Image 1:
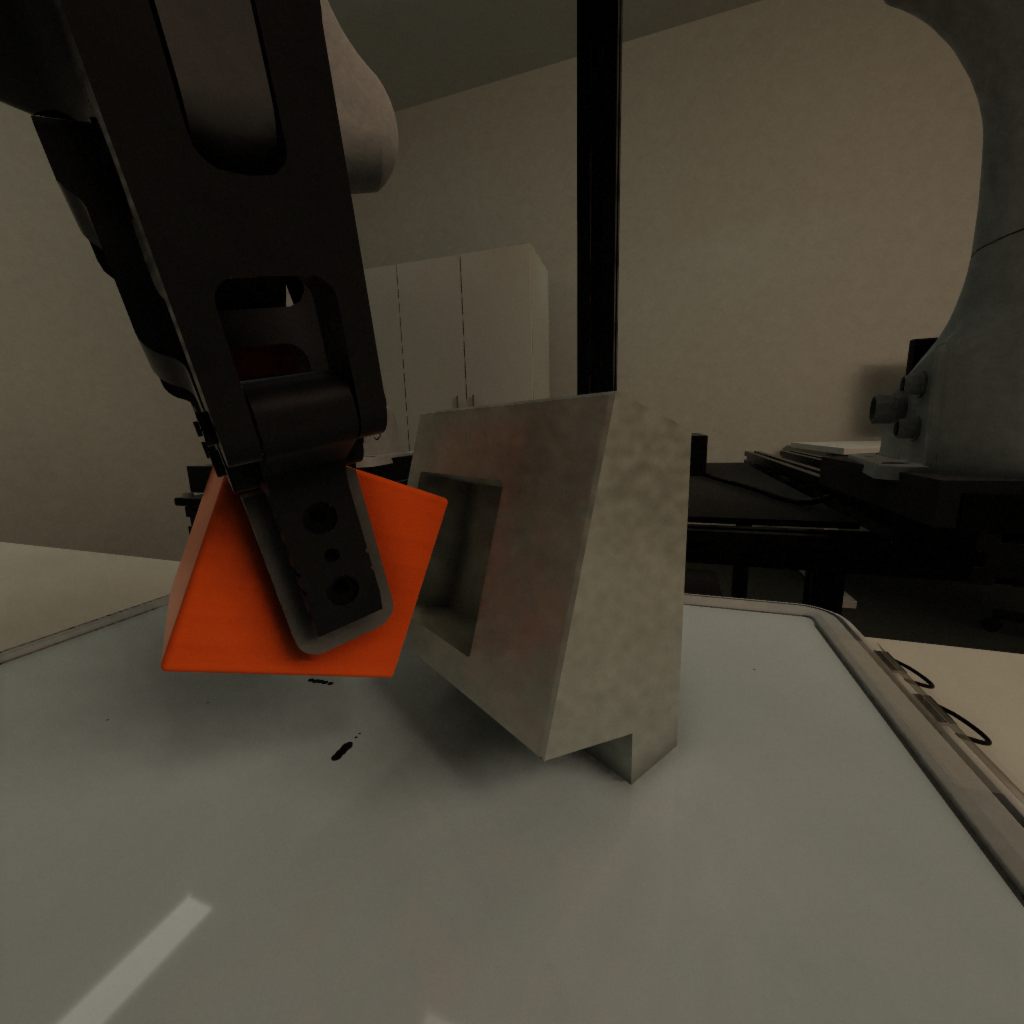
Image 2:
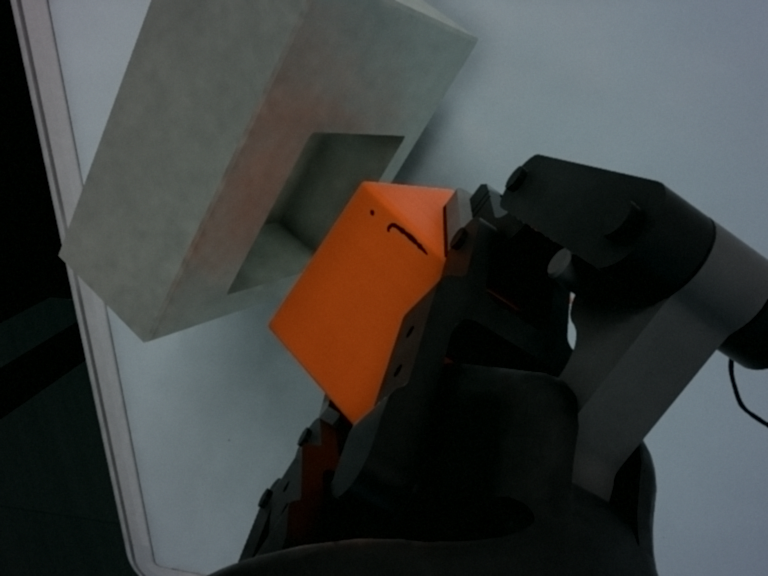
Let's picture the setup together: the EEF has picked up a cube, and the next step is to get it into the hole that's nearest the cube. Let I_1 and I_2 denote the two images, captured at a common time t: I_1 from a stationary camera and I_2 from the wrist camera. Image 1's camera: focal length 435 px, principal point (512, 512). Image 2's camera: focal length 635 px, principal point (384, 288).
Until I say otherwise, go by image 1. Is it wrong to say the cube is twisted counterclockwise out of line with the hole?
Yes
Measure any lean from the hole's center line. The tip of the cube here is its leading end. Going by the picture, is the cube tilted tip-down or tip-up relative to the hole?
tip-down
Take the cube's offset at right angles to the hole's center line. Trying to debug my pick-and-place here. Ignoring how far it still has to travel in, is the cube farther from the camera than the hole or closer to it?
Farther
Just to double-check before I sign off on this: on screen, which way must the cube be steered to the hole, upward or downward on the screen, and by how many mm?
Upward, 5.7 mm
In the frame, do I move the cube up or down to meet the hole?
up
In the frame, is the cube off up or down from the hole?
down
